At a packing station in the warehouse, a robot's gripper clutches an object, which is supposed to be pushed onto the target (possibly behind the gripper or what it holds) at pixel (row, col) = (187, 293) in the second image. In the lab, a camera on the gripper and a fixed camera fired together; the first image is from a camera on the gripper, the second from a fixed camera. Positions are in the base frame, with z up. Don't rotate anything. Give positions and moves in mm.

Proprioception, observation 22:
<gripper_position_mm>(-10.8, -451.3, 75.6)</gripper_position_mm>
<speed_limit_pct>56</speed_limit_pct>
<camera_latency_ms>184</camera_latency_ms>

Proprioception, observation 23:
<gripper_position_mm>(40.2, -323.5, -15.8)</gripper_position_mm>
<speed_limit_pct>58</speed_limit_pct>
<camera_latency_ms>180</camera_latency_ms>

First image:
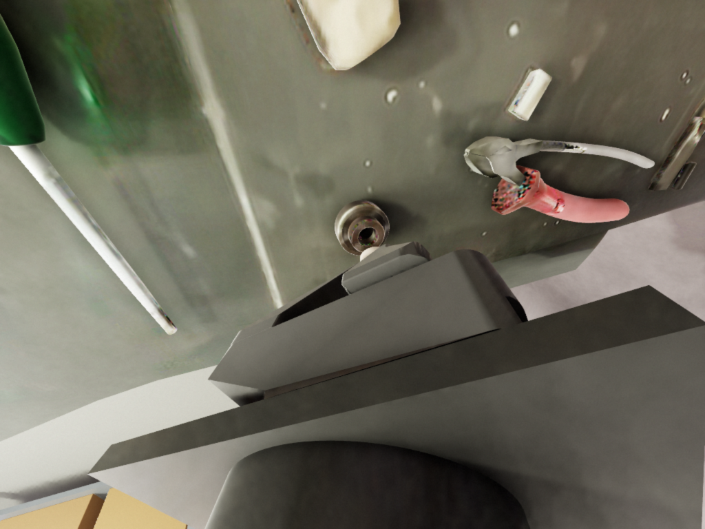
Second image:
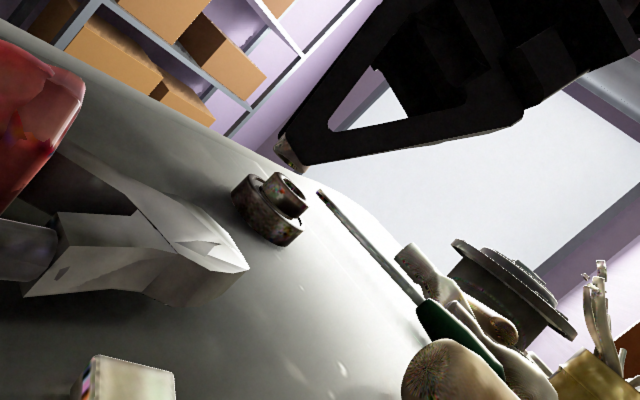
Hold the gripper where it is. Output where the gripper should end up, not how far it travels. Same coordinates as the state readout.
(40.2, -323.5, -15.8)
